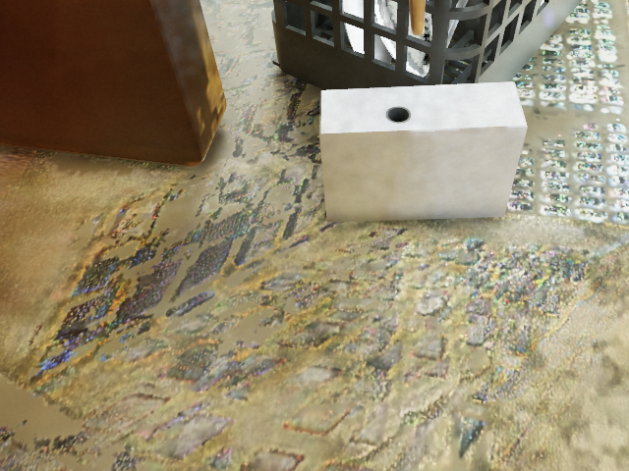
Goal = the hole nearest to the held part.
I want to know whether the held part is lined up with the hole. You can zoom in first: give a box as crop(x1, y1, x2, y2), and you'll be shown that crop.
crop(320, 0, 490, 170)
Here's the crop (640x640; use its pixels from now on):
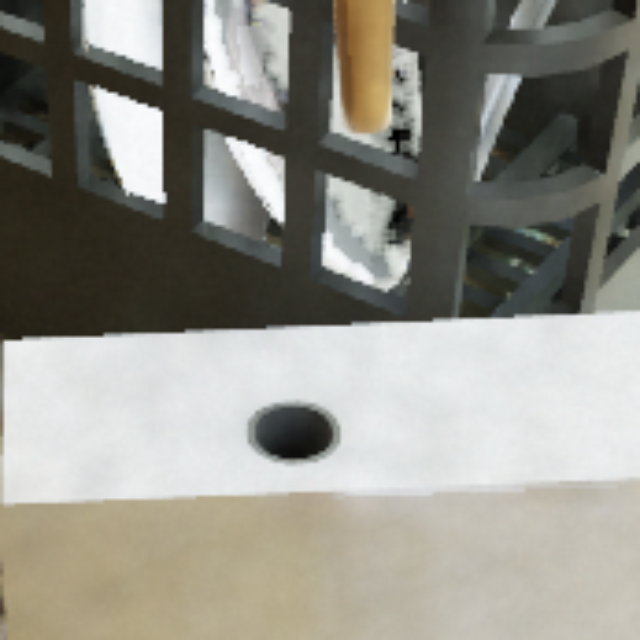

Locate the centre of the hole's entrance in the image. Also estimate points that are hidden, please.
[293, 432]

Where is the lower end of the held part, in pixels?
[366, 120]

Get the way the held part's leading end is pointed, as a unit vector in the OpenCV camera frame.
[0.15, 0.63, 0.76]

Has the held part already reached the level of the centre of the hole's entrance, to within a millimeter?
no

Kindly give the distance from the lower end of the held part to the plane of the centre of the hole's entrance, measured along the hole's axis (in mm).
28.2 mm

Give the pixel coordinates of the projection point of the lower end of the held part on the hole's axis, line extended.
[308, 105]

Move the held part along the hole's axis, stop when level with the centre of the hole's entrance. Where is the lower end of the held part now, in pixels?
[344, 448]

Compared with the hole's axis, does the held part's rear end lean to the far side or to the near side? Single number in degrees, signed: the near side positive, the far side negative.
-1

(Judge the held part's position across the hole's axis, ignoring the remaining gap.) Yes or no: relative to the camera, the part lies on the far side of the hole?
No

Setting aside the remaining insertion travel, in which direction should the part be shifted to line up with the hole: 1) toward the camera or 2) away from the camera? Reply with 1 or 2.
2

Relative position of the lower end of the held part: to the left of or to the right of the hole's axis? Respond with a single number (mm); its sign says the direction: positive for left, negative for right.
-3.8

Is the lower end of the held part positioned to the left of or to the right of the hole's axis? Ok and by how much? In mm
right, 3.8 mm
